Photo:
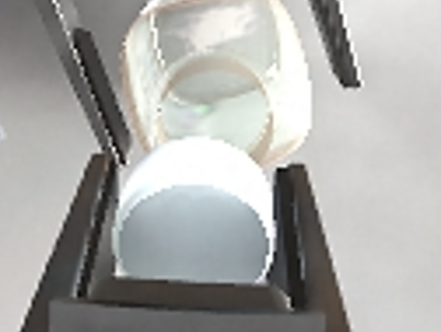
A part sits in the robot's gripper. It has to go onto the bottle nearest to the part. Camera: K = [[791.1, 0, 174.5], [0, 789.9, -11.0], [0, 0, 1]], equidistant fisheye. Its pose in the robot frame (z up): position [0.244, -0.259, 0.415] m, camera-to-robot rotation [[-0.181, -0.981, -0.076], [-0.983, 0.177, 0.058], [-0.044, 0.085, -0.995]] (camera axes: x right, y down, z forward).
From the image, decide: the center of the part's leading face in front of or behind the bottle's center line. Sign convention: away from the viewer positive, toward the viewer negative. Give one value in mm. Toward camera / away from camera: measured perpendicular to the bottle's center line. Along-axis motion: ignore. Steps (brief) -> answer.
Leading end at (196, 204), bottle at (215, 128)
Gap along the axis ≈ 26.6 mm
Pushed straight on, it lands at (198, 172)
Its miss has a component of 44.1 px away from the viewer
Scale that way ≈ 3.4 px/mm
Offset = 44.1 / 3.4 = 13.0 mm
Final answer: 13.0

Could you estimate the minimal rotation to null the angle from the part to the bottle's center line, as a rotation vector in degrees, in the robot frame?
[3, 9, 0]

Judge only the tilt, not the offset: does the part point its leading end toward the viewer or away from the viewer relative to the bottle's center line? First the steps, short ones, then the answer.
If it were straight, the part would be seen about 21° from end-on
It's seen about 30° from end-on
Its back end leans 30 - 21 = 9° away from the viewer, so its leading end points toward the viewer
Final answer: Toward

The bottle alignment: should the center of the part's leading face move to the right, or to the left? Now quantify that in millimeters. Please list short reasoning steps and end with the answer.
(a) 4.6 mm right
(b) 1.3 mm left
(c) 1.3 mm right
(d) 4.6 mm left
Leading end at (196, 204), bottle at (215, 128)
Gap along the axis ≈ 26.6 mm
Pushed straight on, it lands at (198, 172)
Its miss has a component of 16.3 px to the left
Scale that way ≈ 3.57 px/mm
Offset = 16.3 / 3.57 = 4.6 mm
Final answer: a

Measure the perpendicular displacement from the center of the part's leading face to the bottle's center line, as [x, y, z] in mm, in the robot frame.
[11.9, -6.9, 0.0]

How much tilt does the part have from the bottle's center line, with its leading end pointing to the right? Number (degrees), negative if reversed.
1

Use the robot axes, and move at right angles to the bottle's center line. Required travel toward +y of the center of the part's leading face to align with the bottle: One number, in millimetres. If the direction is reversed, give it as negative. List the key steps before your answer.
Move to the right ≈ 4.6 mm, along [-0.19, -0.98, 0.00]
Move away from the viewer ≈ -13.0 mm, along [-0.98, 0.19, 0.00]
y: 4.6 × -0.98 + -13.0 × 0.19 = -7.0 mm
Final answer: -7.0
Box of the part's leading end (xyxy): [122, 137, 271, 265]
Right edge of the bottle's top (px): (274, 128)
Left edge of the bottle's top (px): (155, 127)
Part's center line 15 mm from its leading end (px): (194, 236)
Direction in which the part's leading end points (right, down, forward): [0.06, -0.25, 0.97]
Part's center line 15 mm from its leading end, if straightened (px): (195, 227)
